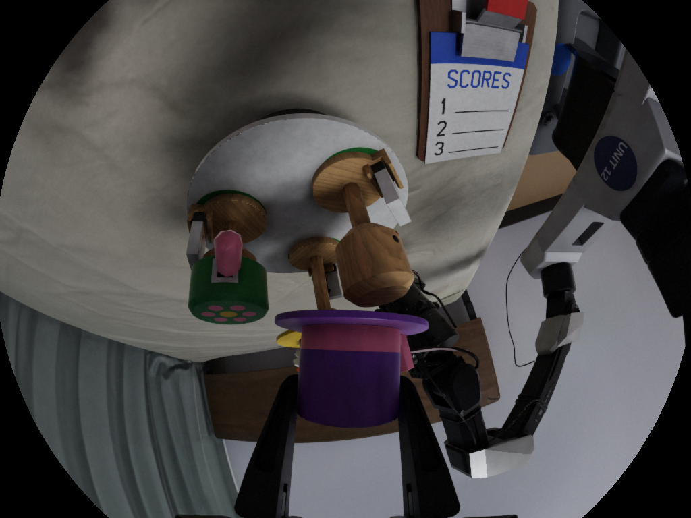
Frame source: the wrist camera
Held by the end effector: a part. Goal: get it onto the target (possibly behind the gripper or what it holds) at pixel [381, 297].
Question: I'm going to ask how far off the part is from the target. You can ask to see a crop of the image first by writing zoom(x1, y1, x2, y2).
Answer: zoom(200, 190, 440, 430)
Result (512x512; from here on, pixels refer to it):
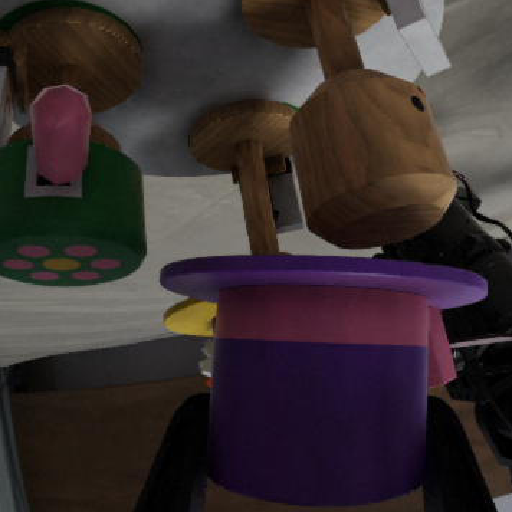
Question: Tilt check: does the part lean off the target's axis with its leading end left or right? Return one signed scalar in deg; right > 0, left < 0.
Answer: +14
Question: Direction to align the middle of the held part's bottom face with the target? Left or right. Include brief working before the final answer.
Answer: Leading end at x=323, y=287, target at x=388, y=228
Gap along the axis ≈ 10.3 mm
Pushed straight on, it lands at x=314, y=247
Its miss has a component of 75.7 px left
Scale that way ≈ 4.15 px/mm
Offset = 75.7 / 4.15 = 18.2 mm
Answer: right
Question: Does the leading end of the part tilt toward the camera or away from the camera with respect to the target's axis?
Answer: toward
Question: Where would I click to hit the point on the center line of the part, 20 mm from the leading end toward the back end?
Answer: x=319, y=371
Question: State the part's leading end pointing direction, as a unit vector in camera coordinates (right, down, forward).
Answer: [0.04, -0.91, 0.40]
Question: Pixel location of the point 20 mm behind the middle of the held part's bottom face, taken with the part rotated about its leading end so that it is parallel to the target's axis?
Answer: x=340, y=369
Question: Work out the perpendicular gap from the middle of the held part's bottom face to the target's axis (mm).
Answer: 18.3
